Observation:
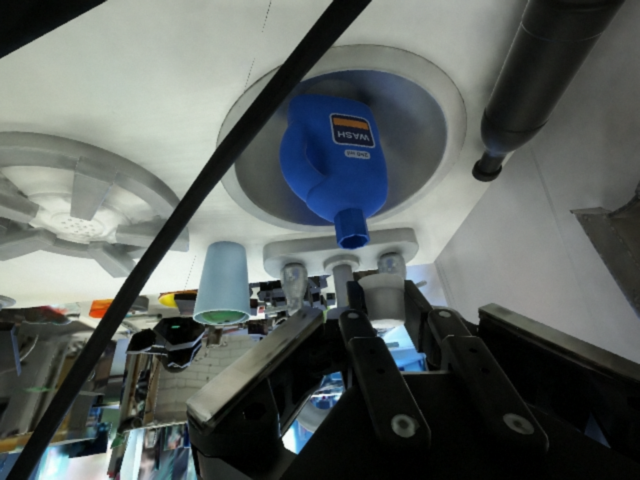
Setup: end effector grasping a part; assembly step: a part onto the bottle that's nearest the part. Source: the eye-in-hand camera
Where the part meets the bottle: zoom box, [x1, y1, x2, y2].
[320, 170, 470, 320]
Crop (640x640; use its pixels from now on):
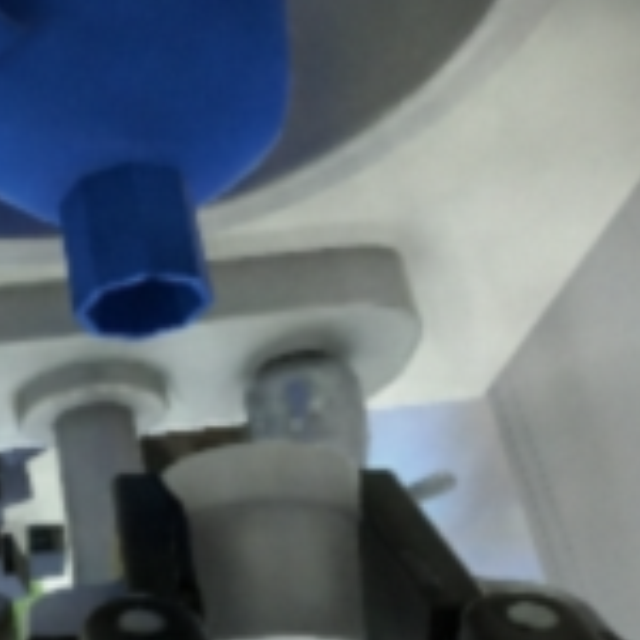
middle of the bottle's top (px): (144, 308)
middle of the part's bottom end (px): (256, 478)
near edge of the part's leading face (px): (252, 440)
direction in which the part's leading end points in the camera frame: [0.00, -0.87, 0.49]
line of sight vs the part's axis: 69.3 degrees
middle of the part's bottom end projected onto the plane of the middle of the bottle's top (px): (215, 284)
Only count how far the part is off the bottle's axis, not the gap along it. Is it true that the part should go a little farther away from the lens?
Yes
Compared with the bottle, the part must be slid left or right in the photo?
Left
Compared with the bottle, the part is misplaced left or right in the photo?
Right
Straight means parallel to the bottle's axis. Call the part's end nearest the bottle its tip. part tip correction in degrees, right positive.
-6.0
